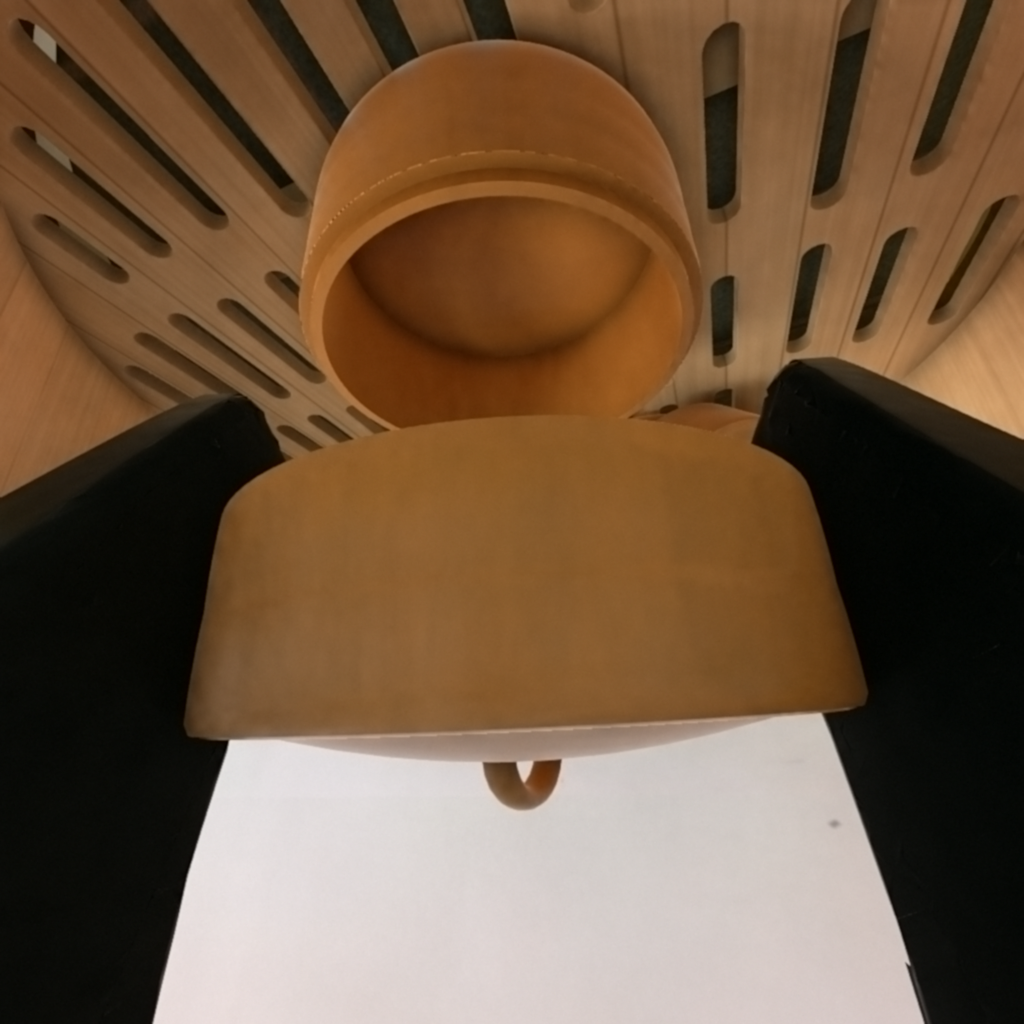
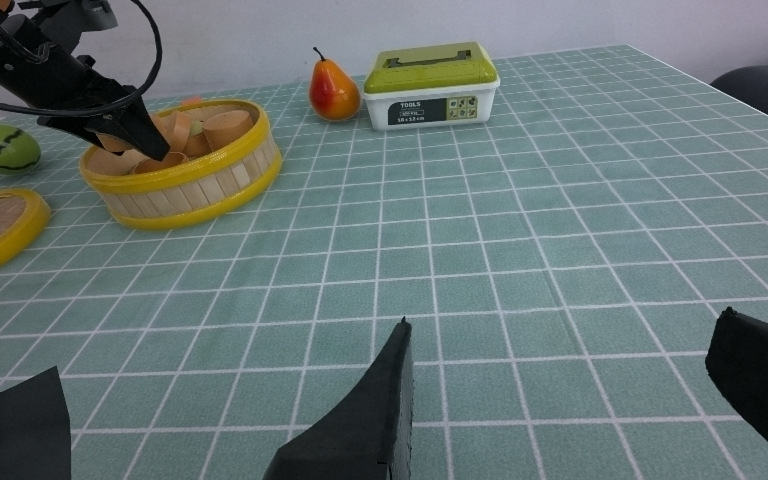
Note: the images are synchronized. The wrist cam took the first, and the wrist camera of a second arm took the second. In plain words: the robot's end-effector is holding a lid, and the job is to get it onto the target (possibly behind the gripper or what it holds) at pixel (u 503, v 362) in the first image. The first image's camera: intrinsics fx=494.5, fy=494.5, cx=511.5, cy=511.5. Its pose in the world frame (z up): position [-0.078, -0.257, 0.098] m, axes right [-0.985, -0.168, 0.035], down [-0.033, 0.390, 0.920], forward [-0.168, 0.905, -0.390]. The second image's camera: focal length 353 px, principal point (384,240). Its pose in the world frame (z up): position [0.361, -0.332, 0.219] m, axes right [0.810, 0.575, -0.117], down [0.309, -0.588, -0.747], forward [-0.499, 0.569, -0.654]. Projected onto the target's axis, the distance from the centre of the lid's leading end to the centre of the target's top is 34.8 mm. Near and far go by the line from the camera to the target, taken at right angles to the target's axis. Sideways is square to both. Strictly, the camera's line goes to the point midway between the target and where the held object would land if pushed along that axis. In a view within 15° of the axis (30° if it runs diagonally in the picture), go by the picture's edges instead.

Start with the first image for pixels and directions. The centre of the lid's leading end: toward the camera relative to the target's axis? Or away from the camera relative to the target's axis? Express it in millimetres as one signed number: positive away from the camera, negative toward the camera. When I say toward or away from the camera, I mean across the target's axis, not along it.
-7
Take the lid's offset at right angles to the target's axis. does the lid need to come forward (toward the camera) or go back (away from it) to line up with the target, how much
back, 7 mm
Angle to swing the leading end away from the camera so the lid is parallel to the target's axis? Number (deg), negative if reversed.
2
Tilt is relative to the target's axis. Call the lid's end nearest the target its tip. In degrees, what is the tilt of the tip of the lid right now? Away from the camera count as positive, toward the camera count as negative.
-2°
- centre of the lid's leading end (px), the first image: (517,555)
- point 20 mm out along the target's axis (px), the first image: (507,473)
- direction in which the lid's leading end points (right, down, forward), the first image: [-0.04, -0.93, 0.36]
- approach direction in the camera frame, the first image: [-0.04, -0.92, 0.39]
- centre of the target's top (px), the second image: (159,164)
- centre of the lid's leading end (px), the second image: (136,139)
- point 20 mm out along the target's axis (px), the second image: (150,148)
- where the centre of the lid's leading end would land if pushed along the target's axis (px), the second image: (153,167)
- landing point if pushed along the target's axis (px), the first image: (507,328)
